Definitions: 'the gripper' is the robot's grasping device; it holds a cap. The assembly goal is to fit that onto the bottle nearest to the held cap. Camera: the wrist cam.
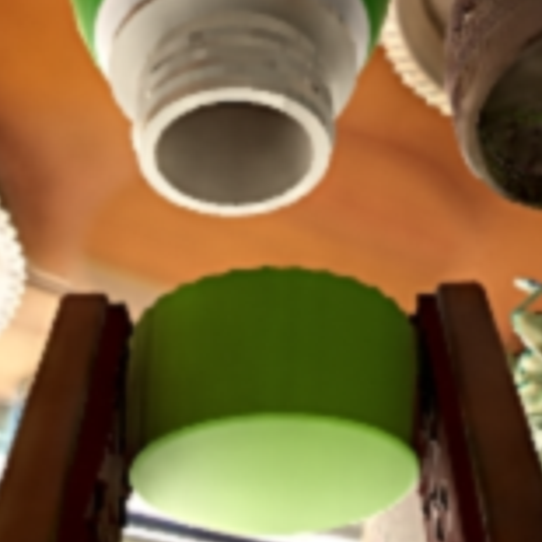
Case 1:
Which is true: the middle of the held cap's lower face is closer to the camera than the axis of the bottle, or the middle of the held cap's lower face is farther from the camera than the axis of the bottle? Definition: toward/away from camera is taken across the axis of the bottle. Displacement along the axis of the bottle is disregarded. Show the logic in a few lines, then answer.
Leading end at (272, 350), bottle at (234, 156)
Gap along the axis ≈ 29.9 mm
Pushed straight on, it lands at (264, 146)
Its miss has a component of 8.8 px closer to the camera
Scale that way ≈ 5.17 px/mm
Offset = 8.8 / 5.17 = 1.7 mm
=> Closer
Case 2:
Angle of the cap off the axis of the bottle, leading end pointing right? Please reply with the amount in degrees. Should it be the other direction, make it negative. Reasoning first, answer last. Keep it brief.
Leading end at (272, 350)
10 mm back along its center line: (273, 430)
If it were straight, that would be at (274, 430)
The difference has a component of 0.8 px left
At about 9.51 px/mm, that's 0.8 / 9.51 = 0.1 mm
Its rear end leans asin(0.1 / 10) = 1° that way, so its leading end points right
=> 1
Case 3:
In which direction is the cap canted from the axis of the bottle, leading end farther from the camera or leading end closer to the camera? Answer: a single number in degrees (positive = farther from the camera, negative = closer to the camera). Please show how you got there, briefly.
If it were straight, the cap would be seen about 59° from end-on
It's seen about 58° from end-on
Its rear end leans 59 - 58 = 1° closer to the camera, so its leading end points farther from the camera
=> 1
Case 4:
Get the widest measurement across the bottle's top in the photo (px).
191 px
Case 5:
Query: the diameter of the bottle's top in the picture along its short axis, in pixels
127 px
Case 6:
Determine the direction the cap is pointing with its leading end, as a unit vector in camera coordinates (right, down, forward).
[0.02, -0.74, 0.67]
